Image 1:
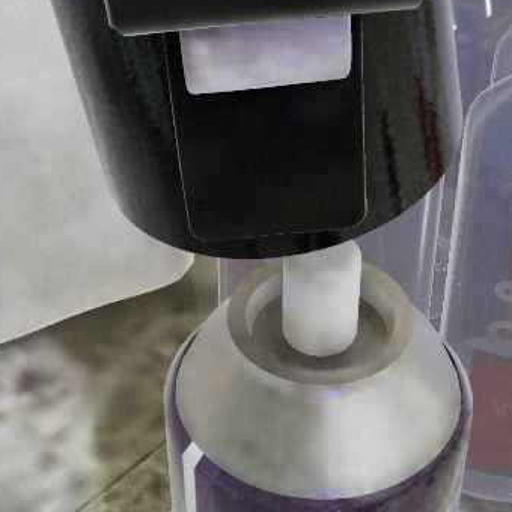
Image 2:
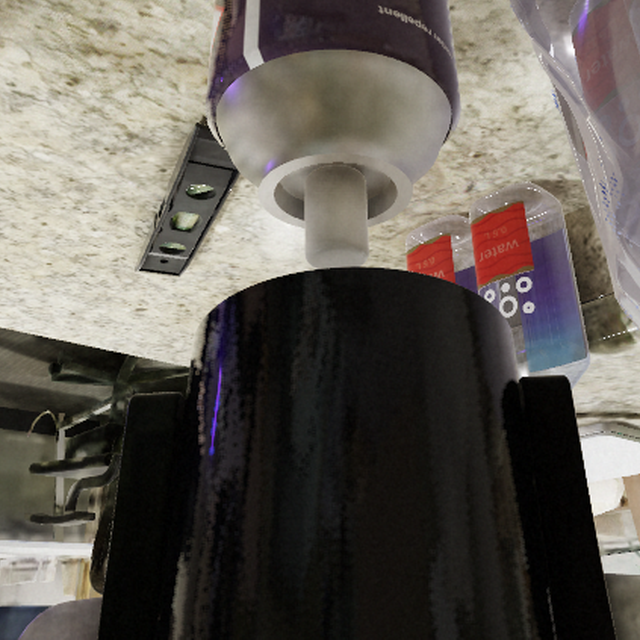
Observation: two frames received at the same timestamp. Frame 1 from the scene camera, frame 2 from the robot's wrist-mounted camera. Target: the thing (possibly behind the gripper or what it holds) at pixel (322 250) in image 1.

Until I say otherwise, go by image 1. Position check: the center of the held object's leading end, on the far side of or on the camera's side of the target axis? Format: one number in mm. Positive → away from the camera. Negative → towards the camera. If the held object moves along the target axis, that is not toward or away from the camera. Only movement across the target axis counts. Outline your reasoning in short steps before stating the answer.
Image 1: leading end at (280, 134), target at (322, 250)
Image 2: leading end at (354, 355), target at (337, 261)
Let g be the gap along the axis, d the offset away from image 1's camera, and s the offset to the right in image 1
s ≈ -6.6 mm
In image 1 it looks 16.5 mm out along the axis: 0.75 g + 0.67 d + 0.01 s = 16.5
In image 2 it looks 2.5 mm across the axis (right is positive): 1.0 d - 0.04 s = 2.5
Solving: g = 20.1 mm, d = 2.2 mm
Answer: 2.2

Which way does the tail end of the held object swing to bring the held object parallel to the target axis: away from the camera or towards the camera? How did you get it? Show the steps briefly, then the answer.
Leading end at (280, 134)
10 mm back along its center line: (269, 79)
If it were straight, that would be at (281, 77)
The difference has a component of 1.1 px towards the camera
At about 4.06 px/mm, that's 1.1 / 4.06 = 0.3 mm
Its tail end leans asin(0.3 / 10) = 2° that way, so its leading end points away from the camera
Answer: away

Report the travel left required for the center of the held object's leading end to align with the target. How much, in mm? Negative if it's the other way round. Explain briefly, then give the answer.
Leading end at (280, 134), target at (322, 250)
Gap along the axis ≈ 20.2 mm
Pushed straight on, it lands at (280, 239)
Its miss has a component of 42.6 px left
Scale that way ≈ 6.51 px/mm
Offset = 42.6 / 6.51 = 6.5 mm
Answer: -6.5

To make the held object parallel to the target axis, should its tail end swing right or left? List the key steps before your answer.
Leading end at (280, 134)
10 mm back along its center line: (269, 79)
If it were straight, that would be at (281, 77)
The difference has a component of 11.9 px left
At about 7.16 px/mm, that's 11.9 / 7.16 = 1.7 mm
Its tail end leans asin(1.7 / 10) = 10° that way, so its leading end points right
Answer: right
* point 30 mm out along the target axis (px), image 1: (328, 88)
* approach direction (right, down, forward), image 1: [0.02, 0.76, 0.65]
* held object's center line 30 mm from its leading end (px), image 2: (356, 549)
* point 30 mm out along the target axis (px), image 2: (340, 425)
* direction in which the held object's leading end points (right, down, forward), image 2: [-0.02, -0.78, 0.63]
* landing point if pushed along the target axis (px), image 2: (350, 245)

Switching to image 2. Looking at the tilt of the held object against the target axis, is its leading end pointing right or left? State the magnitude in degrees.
right, 1 deg
